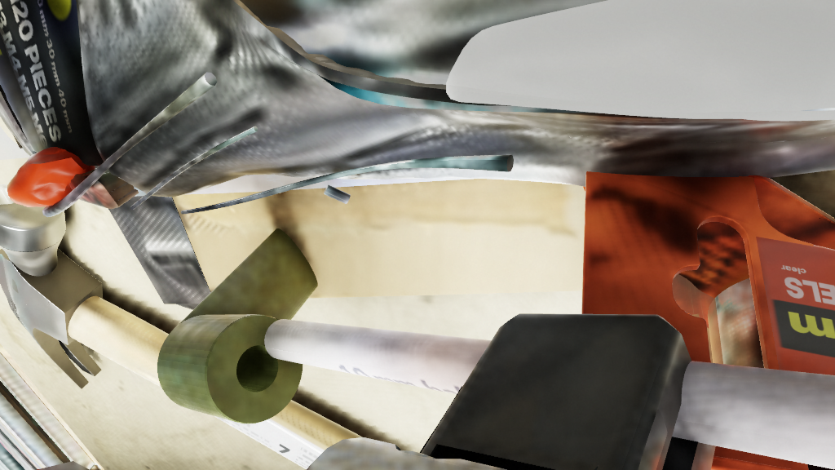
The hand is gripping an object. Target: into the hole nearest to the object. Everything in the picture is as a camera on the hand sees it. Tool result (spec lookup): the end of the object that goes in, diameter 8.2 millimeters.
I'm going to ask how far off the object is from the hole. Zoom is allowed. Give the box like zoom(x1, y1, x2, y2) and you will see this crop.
zoom(210, 220, 410, 420)
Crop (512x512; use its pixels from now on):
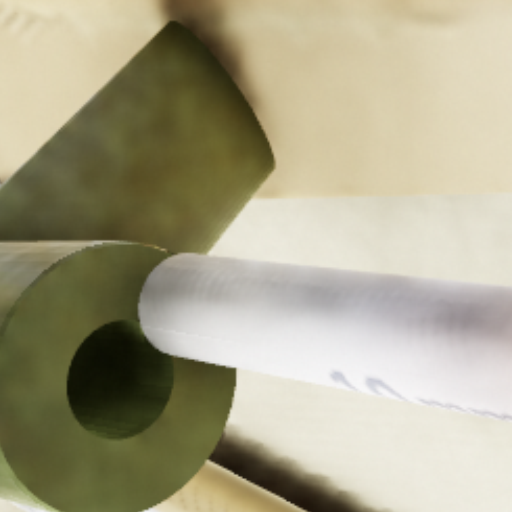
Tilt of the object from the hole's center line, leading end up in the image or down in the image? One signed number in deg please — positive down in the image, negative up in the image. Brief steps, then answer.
Leading end at x=180, y=303
30 mm back along its center line: x=419, y=339
If it were straight, that would be at x=417, y=316
The difference has a component of 22.5 px down in the image
At about 15.32 px/mm, that's 22.5 / 15.32 = 1.5 mm
Its rear end leans asin(1.5 / 30) = 3° that way, so its leading end points up in the image
=> -3
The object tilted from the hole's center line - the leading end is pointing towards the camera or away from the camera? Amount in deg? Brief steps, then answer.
Leading end at x=180, y=303
30 mm back along its center line: x=419, y=339
If it were straight, that would be at x=417, y=316
The difference has a component of 5.1 px away from the camera
At about 11.54 px/mm, that's 5.1 / 11.54 = 0.4 mm
Its rear end leans asin(0.4 / 30) = 1° that way, so its leading end points towards the camera
=> Towards, 1 degree
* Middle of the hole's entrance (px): x=121, y=379
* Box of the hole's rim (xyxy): [67, 319, 173, 440]
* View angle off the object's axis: 32 degrees
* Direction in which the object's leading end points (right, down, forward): [-0.70, 0.05, 0.71]
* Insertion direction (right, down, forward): [-0.70, 0.10, 0.71]
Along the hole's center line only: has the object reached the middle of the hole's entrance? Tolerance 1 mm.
No
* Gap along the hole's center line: 7.6 mm
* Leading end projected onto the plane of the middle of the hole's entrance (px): x=133, y=301
